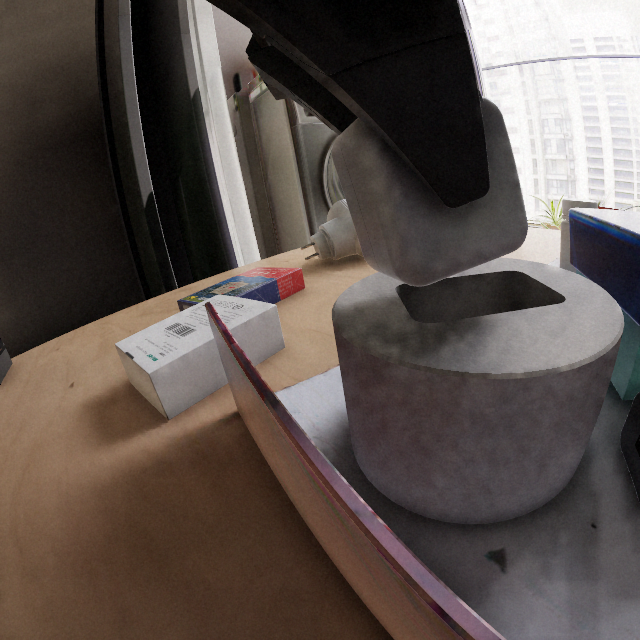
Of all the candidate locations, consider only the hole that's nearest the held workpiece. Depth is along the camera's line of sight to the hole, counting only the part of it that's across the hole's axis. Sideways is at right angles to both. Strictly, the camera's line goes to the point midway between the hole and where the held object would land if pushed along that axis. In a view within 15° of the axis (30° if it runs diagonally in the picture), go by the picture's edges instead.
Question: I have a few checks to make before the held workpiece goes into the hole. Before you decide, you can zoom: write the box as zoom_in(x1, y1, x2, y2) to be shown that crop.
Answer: zoom_in(220, 100, 610, 490)
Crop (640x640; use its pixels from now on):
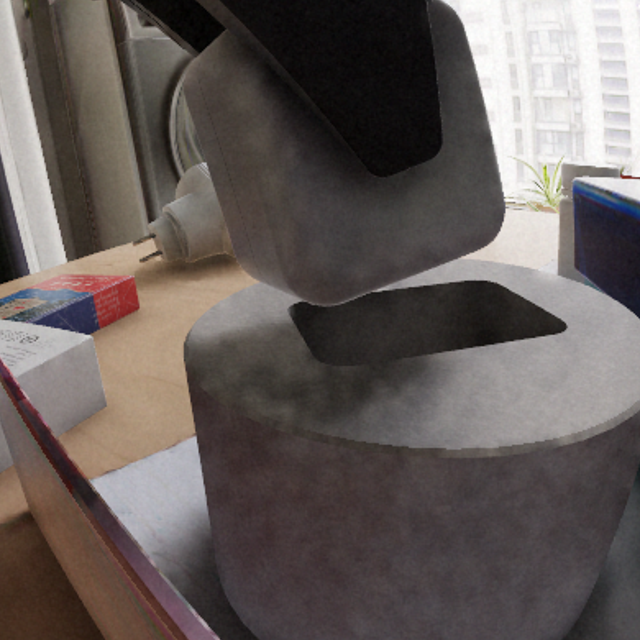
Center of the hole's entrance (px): [424, 314]
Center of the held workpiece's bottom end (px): [378, 265]
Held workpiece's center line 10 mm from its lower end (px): [365, 207]
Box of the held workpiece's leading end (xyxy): [256, 230, 505, 318]
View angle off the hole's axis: 70°
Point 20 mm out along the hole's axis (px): [420, 195]
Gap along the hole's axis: 0.84 cm
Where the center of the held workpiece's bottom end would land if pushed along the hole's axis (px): [379, 313]
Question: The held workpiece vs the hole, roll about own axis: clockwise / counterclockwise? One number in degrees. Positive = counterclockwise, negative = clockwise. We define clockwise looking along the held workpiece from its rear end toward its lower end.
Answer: 14
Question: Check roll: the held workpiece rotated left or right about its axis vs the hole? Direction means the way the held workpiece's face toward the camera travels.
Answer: Right
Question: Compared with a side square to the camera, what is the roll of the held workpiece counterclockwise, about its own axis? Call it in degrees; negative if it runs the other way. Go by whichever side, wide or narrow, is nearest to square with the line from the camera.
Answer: 30
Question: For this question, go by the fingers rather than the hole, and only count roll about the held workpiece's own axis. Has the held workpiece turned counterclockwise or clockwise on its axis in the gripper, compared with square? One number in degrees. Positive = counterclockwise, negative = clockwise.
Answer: 15
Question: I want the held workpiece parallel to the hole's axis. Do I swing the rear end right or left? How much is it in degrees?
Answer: 9° right
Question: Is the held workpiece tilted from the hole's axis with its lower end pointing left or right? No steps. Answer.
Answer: Right
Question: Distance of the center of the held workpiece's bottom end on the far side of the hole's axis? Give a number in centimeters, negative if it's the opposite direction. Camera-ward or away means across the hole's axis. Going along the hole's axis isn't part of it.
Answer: 0.03
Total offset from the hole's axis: 0.77 cm
